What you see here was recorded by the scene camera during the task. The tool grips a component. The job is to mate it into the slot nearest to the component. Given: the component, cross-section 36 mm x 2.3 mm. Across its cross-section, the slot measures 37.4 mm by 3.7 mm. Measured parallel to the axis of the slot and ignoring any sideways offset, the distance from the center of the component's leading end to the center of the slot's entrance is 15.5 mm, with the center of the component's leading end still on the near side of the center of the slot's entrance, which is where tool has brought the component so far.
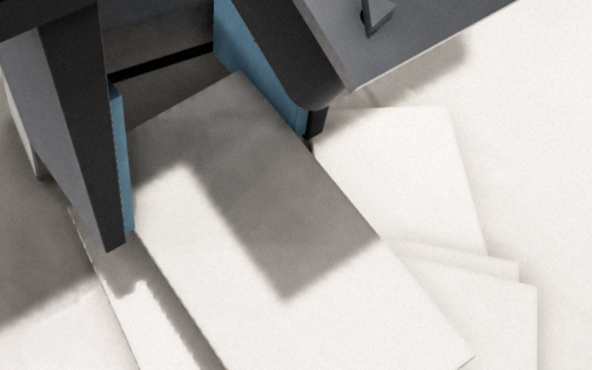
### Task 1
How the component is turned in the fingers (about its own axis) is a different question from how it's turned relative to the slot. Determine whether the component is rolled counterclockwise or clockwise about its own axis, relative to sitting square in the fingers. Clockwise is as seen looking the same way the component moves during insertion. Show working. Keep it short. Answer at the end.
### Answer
Across its leading end, its midline runs from (86,158) to (241,71)
Square in the fingers, that would run from (85,152) to (241,77)
So it's rolled about 6° counterclockwise
Final answer: counterclockwise
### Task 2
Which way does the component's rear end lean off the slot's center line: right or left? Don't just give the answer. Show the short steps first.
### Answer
Leading end at (166,113)
50 mm back along its center line: (314,312)
If it were straight, that would be at (278,332)
The difference has a component of 41.0 px right
At about 5.77 px/mm, that's 41.0 / 5.77 = 7.1 mm
Its rear end leans asin(7.1 / 50) = 8° that way, so its leading end points left
Final answer: right
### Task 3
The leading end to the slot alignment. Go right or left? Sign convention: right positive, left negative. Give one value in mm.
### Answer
1.3
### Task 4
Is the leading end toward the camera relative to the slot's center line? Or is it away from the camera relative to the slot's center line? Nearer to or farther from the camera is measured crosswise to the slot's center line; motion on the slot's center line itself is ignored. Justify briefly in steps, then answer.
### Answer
Leading end at (166,113), slot at (149,66)
Gap along the axis ≈ 15.5 mm
Pushed straight in, it lands at (137,57)
Its miss has a component of 13.7 px toward the camera
Scale that way ≈ 2.76 px/mm
Offset = 13.7 / 2.76 = 5.0 mm
Final answer: toward
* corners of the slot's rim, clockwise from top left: (63,88), (229,35), (228,46), (65,98)
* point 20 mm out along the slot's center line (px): (187,138)
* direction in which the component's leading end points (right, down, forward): [-0.57, -0.69, 0.44]
